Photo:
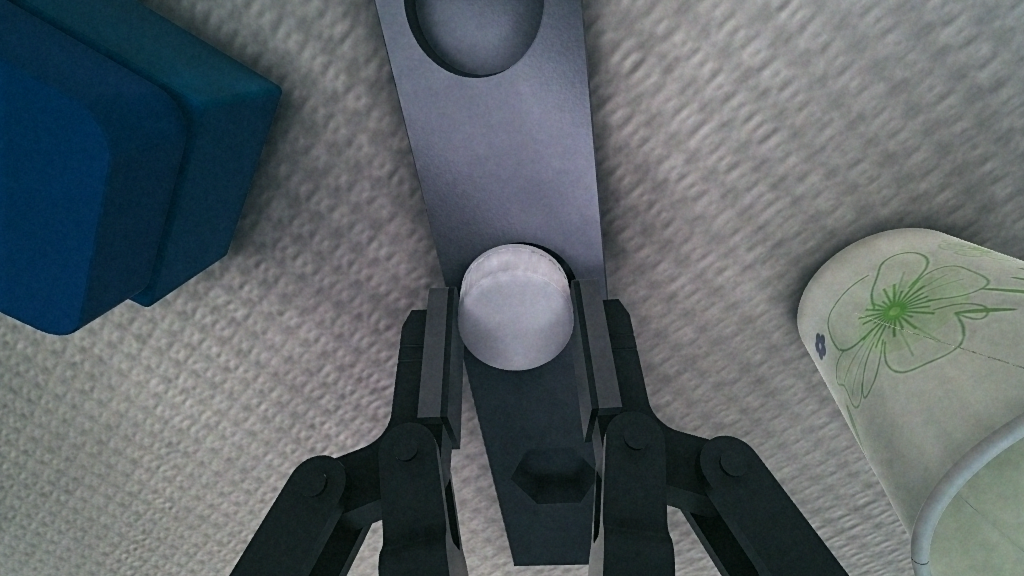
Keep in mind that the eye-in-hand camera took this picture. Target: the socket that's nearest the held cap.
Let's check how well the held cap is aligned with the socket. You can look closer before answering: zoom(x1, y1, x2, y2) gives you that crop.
zoom(380, 110, 640, 370)
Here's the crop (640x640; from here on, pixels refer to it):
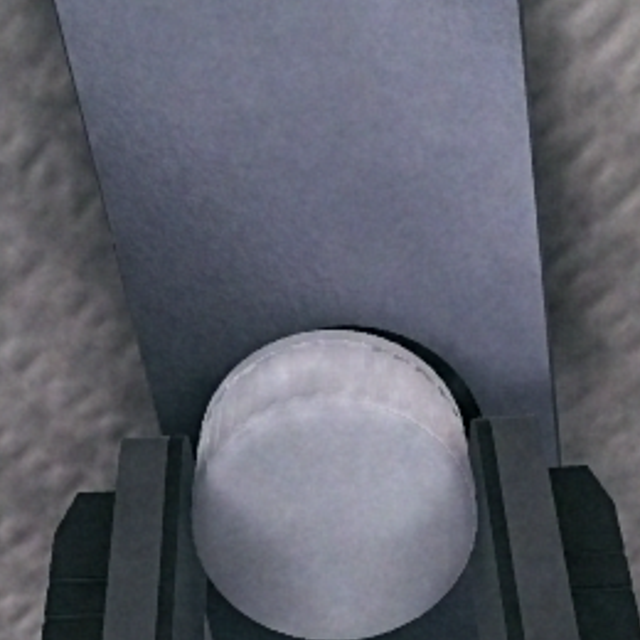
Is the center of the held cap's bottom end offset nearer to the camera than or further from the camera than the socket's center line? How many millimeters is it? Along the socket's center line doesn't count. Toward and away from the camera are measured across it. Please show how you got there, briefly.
Leading end at (332, 452), socket at (351, 450)
Gap along the axis ≈ 1.7 mm
Pushed straight in, it lands at (333, 445)
Its miss has a component of 2.4 px nearer to the camera
Scale that way ≈ 7.23 px/mm
Offset = 2.4 / 7.23 = 0.3 mm
Final answer: nearer, 0.3 mm
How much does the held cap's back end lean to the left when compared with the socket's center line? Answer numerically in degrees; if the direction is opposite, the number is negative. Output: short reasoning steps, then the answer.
Leading end at (332, 452)
10 mm back along its center line: (333, 492)
If it were straight, that would be at (325, 493)
The difference has a component of 7.9 px to the right
At about 8.81 px/mm, that's 7.9 / 8.81 = 0.9 mm
Its back end leans asin(0.9 / 10) = 5° that way, so its leading end points to the left
Final answer: -5
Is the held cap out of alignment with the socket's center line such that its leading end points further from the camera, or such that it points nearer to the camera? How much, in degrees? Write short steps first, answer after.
Leading end at (332, 452)
10 mm back along its center line: (333, 492)
If it were straight, that would be at (325, 493)
The difference has a component of 1.4 px nearer to the camera
At about 7.62 px/mm, that's 1.4 / 7.62 = 0.2 mm
Its back end leans asin(0.2 / 10) = 1° that way, so its leading end points further from the camera
Final answer: further, 1 degree
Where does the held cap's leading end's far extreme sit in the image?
(315, 563)
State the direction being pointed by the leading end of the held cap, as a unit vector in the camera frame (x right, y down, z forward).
[-0.01, -0.45, 0.89]
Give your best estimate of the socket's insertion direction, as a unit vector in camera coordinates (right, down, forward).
[0.08, -0.46, 0.89]
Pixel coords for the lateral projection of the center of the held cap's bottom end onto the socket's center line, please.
(351, 457)
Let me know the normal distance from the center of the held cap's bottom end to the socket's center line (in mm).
2.3 mm
